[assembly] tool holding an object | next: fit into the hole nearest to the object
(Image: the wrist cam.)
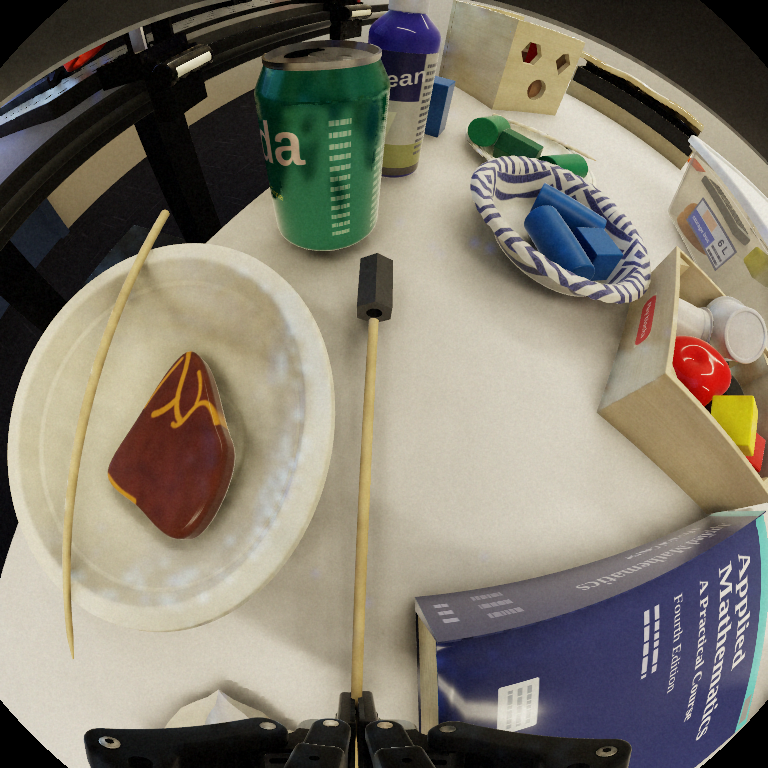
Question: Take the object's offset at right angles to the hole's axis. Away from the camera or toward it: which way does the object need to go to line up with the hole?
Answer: away

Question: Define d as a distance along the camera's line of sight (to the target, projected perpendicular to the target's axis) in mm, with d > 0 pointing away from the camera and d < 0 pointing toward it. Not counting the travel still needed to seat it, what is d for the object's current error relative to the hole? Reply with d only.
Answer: -3
